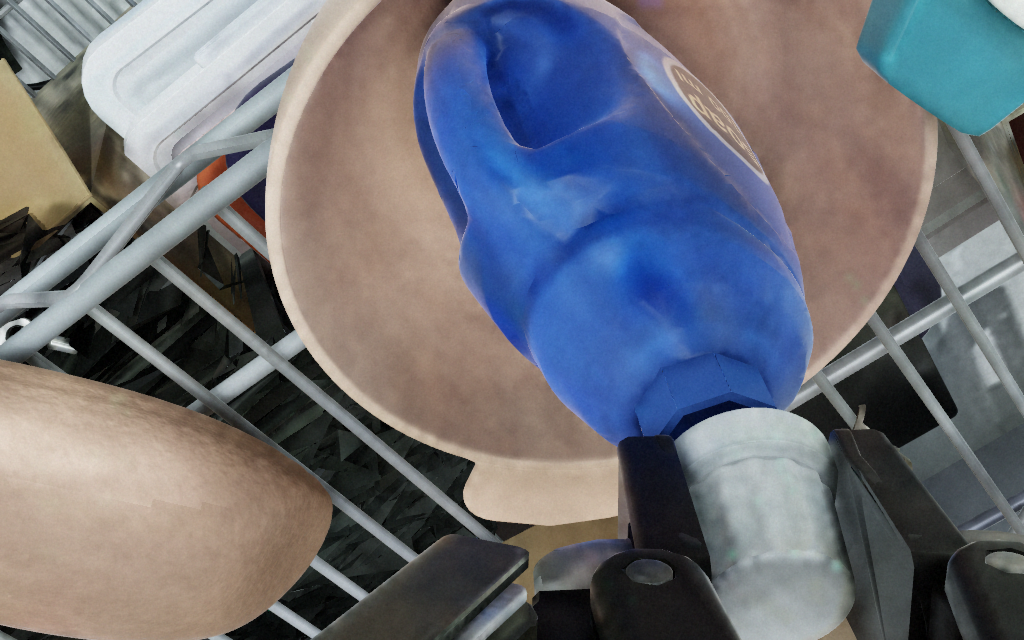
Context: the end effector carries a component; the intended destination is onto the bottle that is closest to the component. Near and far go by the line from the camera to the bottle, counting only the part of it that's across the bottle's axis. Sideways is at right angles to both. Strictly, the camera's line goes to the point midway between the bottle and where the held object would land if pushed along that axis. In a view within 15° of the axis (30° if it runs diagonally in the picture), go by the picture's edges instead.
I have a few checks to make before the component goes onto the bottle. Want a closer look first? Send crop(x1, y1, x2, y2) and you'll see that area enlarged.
crop(530, 290, 860, 620)
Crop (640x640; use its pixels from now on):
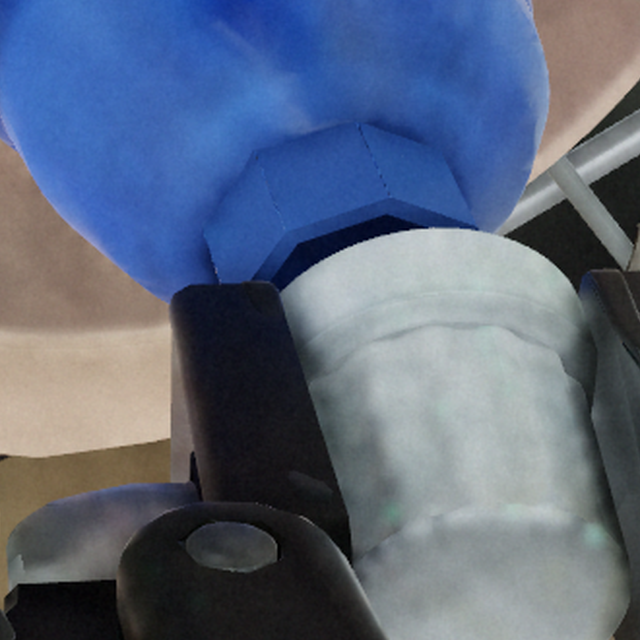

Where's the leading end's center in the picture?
[411, 351]

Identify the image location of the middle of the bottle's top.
[364, 303]

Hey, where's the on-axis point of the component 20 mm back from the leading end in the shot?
[471, 573]

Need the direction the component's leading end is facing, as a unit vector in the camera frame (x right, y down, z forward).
[-0.04, -0.63, 0.78]

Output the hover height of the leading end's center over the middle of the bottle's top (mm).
2.5 mm

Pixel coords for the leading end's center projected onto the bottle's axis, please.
[374, 327]

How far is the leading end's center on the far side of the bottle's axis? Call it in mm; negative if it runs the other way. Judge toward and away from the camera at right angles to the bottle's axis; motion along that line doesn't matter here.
3.7

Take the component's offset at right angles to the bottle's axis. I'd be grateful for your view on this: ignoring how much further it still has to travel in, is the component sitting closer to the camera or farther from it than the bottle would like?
farther

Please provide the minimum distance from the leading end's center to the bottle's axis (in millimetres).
4.1 mm
